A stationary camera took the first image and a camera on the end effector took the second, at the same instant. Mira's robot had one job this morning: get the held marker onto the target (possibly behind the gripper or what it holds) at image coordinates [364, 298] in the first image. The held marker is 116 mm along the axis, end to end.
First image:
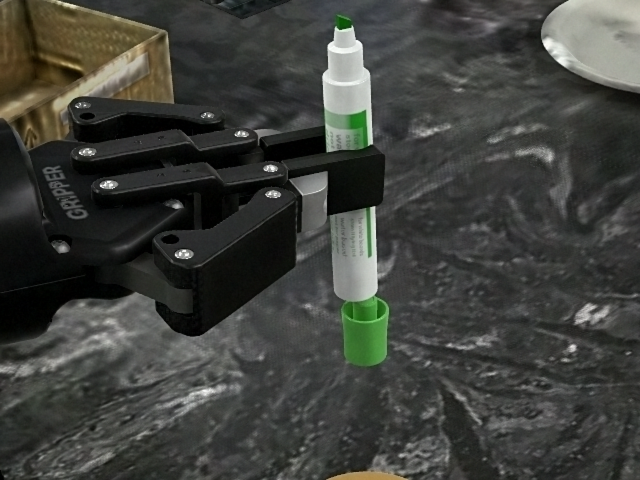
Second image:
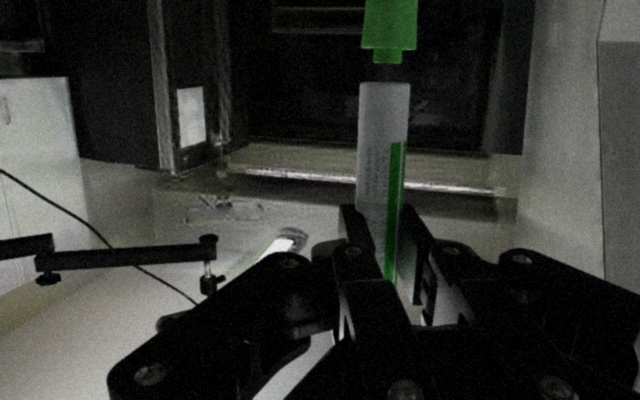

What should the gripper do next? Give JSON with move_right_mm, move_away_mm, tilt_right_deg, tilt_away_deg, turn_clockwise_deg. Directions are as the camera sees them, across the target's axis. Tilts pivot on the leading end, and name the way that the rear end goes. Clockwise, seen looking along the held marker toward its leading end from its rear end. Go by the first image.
{"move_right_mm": 3.5, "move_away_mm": 2.8, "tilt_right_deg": 1, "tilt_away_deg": 0, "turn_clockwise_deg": 0}
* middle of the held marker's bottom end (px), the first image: (355, 290)
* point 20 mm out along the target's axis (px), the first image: (364, 256)
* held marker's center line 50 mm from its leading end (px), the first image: (350, 178)
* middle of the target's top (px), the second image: (387, 63)
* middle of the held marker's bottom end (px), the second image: (385, 82)
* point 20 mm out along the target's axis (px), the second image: (383, 121)
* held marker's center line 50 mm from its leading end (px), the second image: (377, 222)
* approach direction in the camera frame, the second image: [0.03, -0.95, -0.30]
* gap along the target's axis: 6 mm
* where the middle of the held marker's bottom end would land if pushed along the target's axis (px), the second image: (386, 63)
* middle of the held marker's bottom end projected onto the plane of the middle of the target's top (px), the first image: (356, 303)

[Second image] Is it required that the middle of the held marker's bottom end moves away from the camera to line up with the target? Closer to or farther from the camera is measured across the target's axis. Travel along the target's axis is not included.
yes

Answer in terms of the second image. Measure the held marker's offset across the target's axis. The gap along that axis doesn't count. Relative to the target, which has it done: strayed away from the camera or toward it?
toward

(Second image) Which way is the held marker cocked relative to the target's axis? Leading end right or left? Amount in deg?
left, 1°

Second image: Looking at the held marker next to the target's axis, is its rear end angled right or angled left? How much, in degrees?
right, 1°
